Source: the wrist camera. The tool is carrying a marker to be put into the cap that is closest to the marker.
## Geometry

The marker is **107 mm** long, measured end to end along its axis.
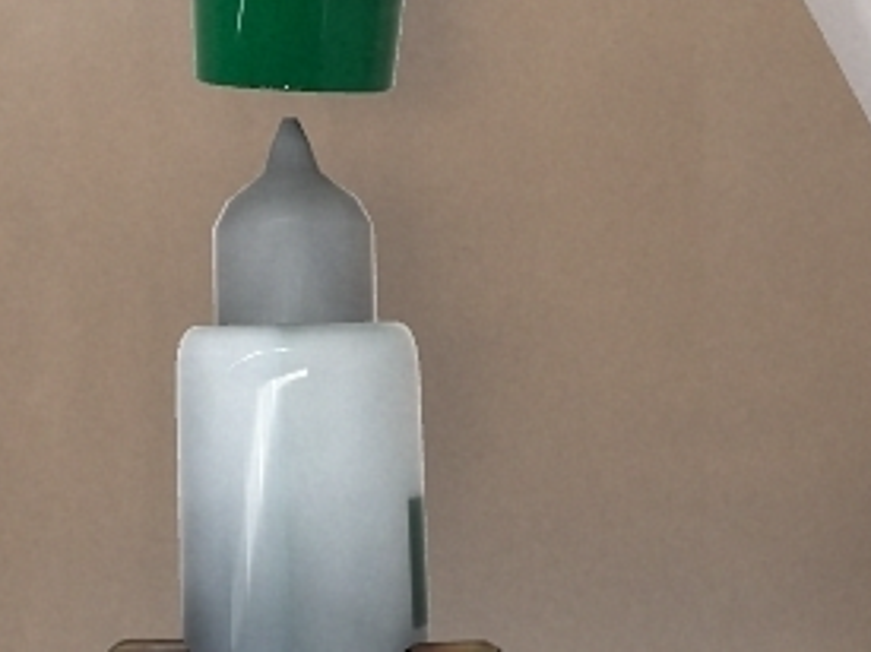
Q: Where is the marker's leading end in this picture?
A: x=289, y=118

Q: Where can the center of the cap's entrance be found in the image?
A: x=293, y=85

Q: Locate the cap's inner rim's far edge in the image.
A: x=293, y=81

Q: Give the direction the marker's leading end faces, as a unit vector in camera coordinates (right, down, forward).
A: [-0.02, -0.98, 0.20]

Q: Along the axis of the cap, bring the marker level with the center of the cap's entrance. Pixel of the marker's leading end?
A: x=291, y=87

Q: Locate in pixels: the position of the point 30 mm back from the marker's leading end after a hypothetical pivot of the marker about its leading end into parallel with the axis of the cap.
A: x=270, y=525

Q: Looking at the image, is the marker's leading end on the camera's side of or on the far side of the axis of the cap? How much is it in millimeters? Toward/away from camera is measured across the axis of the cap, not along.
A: Unclear from this view: probably between 19 mm to the camera's side and 0 mm. I'd look again from closer, or from another side.

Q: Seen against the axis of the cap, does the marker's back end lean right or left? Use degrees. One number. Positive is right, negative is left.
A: +4.5

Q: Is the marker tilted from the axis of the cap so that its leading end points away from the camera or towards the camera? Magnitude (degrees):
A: away, 9.2 degrees

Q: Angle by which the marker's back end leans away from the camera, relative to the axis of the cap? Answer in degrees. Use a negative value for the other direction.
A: -9.2
